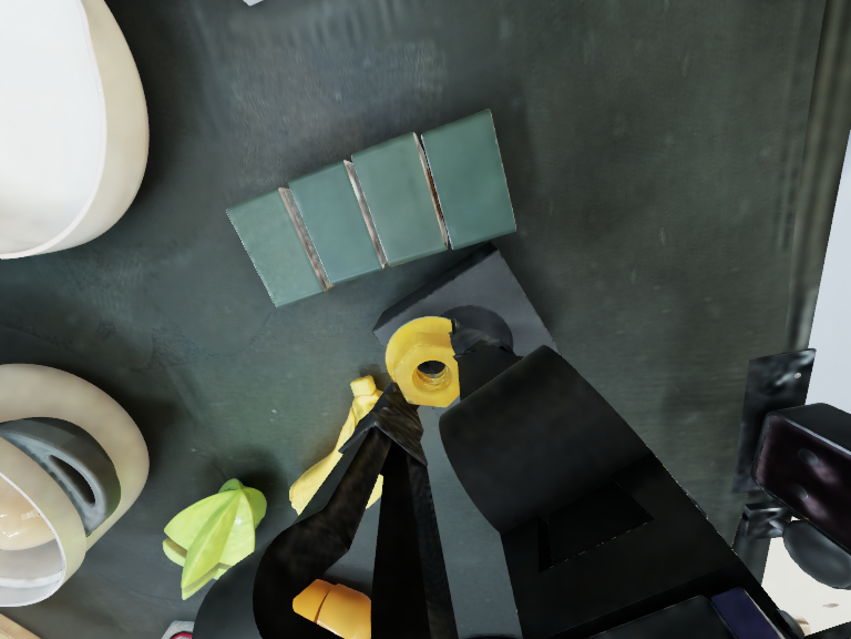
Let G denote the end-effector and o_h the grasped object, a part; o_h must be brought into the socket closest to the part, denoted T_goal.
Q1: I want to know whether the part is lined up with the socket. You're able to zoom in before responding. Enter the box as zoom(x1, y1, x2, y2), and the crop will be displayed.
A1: zoom(260, 230, 520, 490)
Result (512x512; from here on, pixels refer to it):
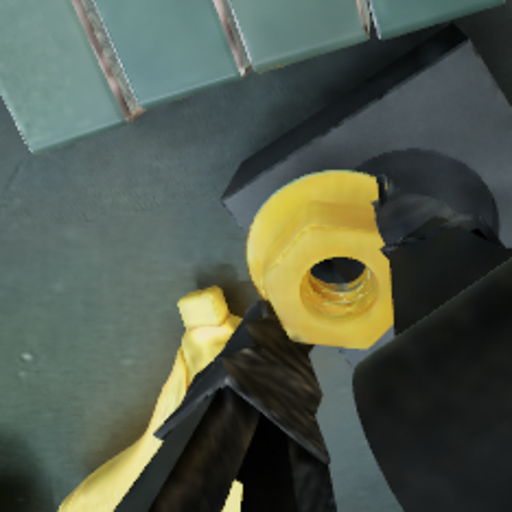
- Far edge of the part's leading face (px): (341, 327)
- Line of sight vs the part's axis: 31°
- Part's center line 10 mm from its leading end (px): (339, 283)
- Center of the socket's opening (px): (410, 231)
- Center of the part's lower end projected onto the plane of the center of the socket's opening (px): (340, 226)
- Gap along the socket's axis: 12 mm
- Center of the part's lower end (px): (337, 253)
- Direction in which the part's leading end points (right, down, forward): [-0.01, -0.40, 0.92]
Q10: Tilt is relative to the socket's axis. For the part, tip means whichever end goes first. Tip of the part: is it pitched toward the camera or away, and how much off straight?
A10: Toward, 4°
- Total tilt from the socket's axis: 5°
